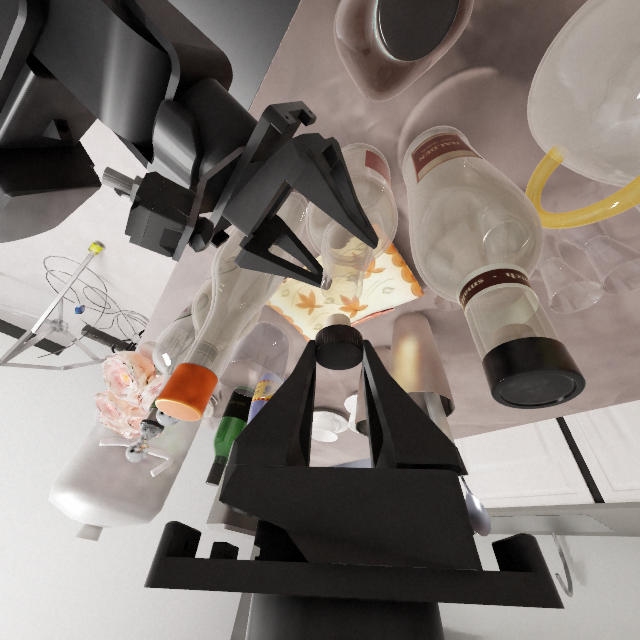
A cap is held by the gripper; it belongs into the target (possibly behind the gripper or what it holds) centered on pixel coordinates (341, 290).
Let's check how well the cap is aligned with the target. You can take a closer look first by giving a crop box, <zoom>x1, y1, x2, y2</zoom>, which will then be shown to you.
<zoom>280, 280, 410, 410</zoom>
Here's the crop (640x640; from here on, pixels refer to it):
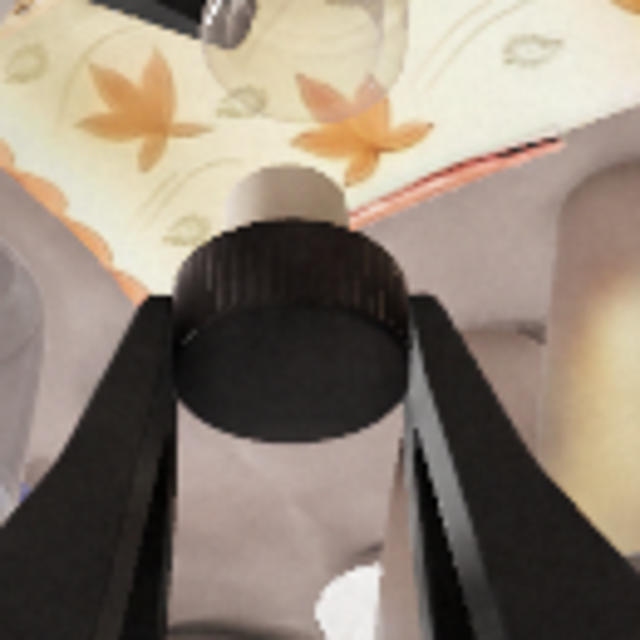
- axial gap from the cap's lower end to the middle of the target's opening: 33.4 mm
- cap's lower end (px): [286, 202]
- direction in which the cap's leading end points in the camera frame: [0.03, -0.73, 0.68]

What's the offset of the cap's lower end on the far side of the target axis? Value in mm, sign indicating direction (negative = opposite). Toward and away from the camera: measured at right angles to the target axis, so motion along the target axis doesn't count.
-3.0

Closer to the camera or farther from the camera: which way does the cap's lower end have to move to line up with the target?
farther
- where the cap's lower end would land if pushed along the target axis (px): [309, 35]

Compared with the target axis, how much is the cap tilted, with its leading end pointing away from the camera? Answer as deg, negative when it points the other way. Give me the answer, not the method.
-1

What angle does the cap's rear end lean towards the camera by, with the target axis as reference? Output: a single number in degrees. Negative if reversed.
-1

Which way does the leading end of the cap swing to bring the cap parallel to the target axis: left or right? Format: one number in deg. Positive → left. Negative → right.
-7
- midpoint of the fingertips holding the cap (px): [289, 327]
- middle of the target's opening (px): [301, 50]
